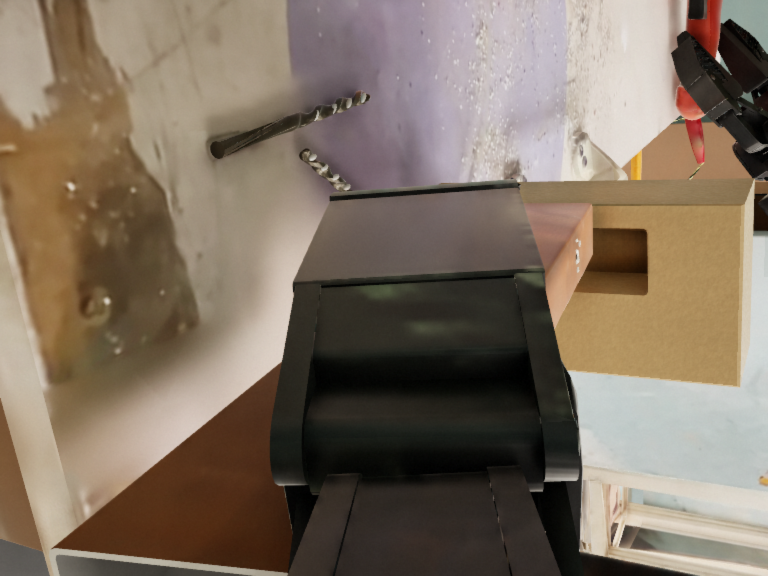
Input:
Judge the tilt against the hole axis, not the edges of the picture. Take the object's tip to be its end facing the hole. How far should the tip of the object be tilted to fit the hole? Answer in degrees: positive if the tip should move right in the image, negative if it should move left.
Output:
+6°
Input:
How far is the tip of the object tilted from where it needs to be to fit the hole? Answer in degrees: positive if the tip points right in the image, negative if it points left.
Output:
-6°
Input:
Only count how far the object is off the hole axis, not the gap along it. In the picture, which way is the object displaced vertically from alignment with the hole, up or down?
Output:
Up
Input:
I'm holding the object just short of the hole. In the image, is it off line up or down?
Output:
up
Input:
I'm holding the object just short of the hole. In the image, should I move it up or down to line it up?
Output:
down
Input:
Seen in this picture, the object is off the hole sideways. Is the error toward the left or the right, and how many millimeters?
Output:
Toward the left, 16 mm
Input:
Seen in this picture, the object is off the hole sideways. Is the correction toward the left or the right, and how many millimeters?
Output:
Toward the right, 16 mm
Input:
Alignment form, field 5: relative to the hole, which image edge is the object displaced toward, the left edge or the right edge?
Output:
Left edge
